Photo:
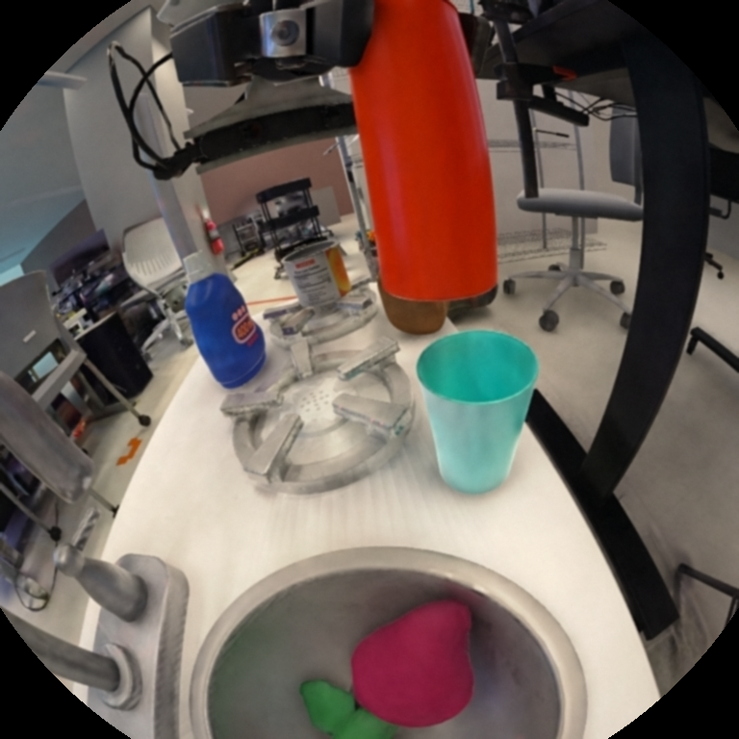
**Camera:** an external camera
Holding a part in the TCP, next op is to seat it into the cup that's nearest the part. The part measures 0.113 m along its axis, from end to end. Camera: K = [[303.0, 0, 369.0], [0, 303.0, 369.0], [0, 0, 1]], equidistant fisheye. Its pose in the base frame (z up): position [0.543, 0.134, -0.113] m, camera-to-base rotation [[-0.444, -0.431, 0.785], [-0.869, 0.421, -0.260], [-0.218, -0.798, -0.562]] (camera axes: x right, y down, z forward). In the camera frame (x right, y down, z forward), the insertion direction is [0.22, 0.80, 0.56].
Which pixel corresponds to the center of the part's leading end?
(440, 282)
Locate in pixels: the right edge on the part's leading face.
(497, 281)
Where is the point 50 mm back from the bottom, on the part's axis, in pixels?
(420, 119)
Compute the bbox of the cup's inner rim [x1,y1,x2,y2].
[419, 331, 536, 402]
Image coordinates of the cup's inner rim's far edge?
(473, 330)
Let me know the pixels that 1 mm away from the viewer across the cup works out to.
1.5
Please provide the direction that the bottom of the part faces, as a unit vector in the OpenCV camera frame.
[0.16, 0.83, 0.53]
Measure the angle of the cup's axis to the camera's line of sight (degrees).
54.5°
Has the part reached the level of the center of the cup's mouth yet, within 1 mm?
no
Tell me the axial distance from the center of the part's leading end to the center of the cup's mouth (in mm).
35.9 mm
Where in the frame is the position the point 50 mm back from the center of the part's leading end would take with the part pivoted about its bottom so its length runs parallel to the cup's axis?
(409, 118)
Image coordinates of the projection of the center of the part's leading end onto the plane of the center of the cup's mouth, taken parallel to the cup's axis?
(449, 374)
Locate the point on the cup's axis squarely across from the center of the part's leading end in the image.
(472, 271)
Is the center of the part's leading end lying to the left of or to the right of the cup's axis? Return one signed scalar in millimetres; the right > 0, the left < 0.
-10.8
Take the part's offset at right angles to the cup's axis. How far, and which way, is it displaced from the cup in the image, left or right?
10.8 mm left
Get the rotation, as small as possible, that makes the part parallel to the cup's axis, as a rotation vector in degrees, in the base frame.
[-4, -1, 0]
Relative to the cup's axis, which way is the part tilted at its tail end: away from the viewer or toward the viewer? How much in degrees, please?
away, 3.4°
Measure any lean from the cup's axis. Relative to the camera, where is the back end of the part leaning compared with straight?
Away from the camera
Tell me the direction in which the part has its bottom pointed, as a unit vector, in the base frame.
[-0.01, 0.08, -1.00]
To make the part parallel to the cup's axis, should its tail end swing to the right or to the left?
left
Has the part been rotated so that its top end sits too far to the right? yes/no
yes
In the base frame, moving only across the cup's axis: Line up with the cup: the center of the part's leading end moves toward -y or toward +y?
-y
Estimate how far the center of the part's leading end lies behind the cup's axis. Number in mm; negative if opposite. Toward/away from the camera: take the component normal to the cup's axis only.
-7.8
